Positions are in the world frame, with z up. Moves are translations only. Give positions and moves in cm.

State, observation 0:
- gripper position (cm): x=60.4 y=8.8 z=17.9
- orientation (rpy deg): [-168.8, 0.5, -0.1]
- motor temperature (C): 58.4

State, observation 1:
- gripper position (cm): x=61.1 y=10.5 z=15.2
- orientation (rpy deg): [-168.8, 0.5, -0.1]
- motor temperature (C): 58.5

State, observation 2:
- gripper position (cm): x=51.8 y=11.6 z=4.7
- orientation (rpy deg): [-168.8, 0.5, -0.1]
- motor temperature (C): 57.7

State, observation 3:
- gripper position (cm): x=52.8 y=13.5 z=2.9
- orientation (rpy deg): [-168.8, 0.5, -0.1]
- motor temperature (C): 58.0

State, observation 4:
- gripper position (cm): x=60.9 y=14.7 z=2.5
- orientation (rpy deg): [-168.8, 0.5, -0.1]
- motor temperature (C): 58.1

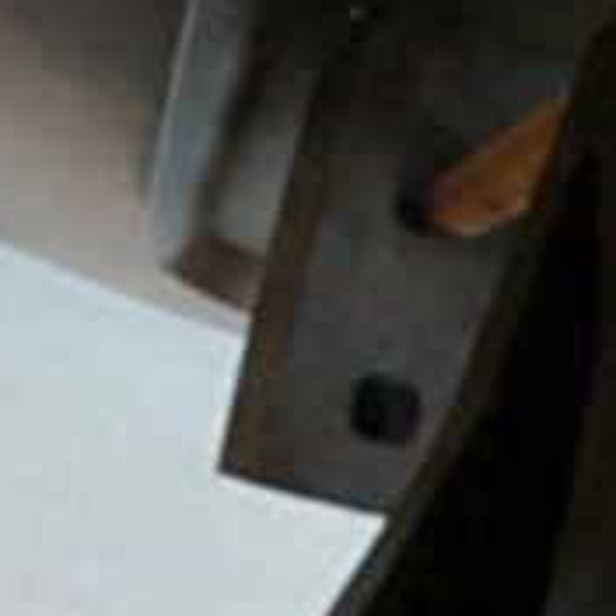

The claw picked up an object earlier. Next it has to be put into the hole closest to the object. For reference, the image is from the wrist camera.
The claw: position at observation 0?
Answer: x=60.4 y=8.8 z=17.9
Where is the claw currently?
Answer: x=60.9 y=14.7 z=2.5
